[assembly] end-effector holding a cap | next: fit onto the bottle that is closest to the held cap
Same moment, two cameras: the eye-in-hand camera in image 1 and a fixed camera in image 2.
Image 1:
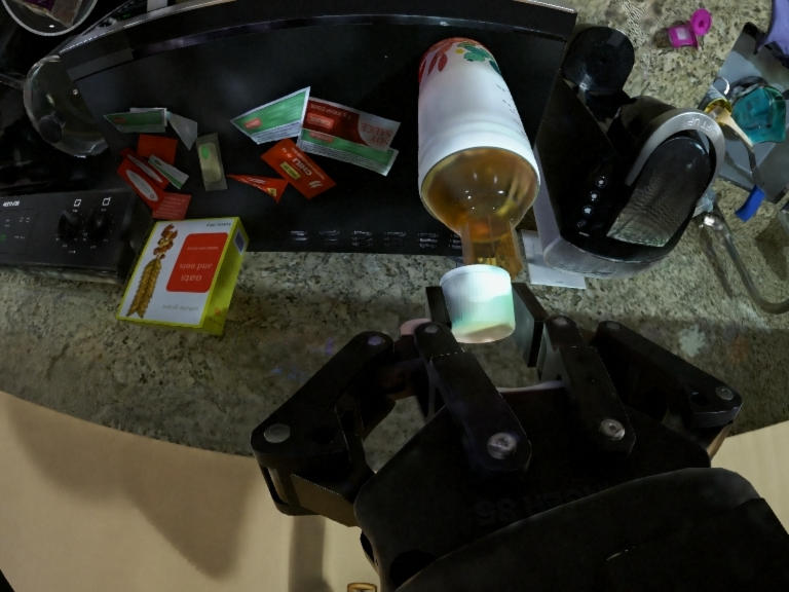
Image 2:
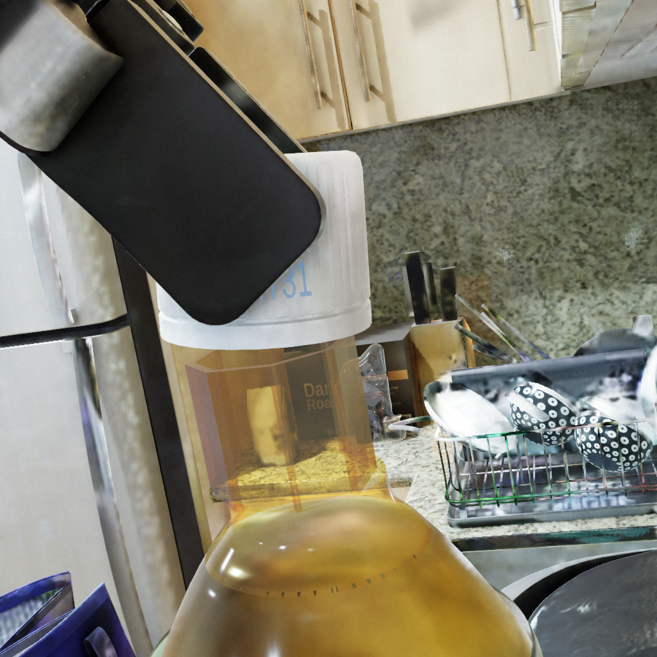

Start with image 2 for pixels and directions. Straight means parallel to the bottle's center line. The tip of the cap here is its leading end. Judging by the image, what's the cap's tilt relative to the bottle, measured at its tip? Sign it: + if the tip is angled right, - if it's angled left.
-6°

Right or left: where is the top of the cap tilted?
right

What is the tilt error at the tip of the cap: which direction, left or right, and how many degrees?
Left, 6°

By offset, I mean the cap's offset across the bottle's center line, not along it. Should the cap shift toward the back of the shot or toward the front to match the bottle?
Toward the back

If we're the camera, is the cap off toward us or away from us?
toward us

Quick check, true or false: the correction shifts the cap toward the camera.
False

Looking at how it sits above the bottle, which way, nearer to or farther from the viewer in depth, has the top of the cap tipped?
Toward the viewer

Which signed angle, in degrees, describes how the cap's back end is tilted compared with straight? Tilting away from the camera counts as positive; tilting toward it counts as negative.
-2°

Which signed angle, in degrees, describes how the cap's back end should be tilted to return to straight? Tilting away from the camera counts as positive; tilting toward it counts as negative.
+2°
